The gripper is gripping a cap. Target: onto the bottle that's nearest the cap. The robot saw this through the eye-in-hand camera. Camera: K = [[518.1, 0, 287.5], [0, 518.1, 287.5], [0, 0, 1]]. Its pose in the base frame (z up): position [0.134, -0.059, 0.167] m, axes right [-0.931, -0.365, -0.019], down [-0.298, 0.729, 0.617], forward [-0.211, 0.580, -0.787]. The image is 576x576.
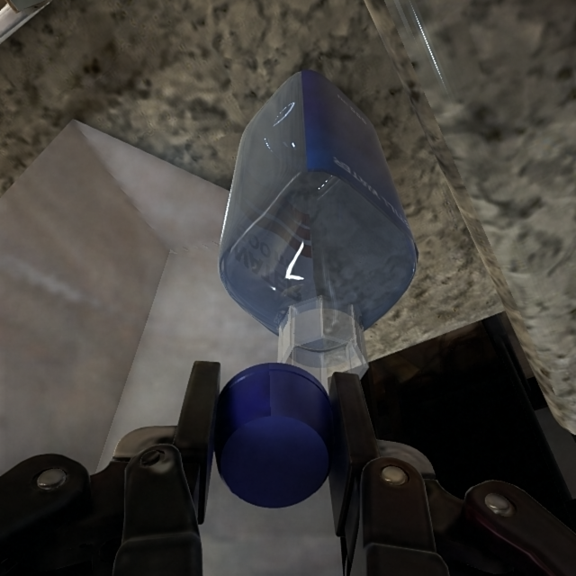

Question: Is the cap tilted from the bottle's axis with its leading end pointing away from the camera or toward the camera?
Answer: away
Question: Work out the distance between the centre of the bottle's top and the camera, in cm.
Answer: 15.2 cm
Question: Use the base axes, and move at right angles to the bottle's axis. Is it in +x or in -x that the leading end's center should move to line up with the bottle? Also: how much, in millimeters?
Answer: -x, 11.7 mm
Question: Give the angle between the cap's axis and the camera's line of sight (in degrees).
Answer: 31°
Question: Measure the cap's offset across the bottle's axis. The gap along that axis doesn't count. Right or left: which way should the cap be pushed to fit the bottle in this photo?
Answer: It should be pushed to the right.
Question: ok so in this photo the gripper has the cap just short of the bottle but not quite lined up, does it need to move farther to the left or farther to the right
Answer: farther to the right
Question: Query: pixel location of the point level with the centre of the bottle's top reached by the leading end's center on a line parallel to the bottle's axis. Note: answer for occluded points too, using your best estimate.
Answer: (275, 374)
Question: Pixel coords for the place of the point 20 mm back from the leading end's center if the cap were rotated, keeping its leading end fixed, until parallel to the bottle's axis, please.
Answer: (270, 481)
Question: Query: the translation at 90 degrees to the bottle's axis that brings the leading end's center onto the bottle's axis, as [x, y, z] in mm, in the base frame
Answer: [-11.7, -7.8, 0.0]
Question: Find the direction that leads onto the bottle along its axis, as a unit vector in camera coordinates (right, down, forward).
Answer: [0.02, -0.62, 0.79]
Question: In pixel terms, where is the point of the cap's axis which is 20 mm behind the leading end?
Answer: (274, 459)
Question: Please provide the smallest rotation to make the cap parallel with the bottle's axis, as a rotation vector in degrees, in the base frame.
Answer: [-20, -4, 0]
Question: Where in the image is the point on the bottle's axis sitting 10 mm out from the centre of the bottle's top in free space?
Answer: (324, 394)
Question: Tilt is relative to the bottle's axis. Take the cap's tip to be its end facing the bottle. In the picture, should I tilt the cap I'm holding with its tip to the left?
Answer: No
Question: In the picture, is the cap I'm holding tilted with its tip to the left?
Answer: Yes
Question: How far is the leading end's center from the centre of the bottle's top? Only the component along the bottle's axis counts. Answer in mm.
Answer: 14.5 mm
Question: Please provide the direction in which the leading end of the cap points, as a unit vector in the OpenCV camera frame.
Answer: [-0.04, -0.30, 0.95]
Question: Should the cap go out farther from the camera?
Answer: No
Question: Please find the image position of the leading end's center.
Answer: (273, 414)
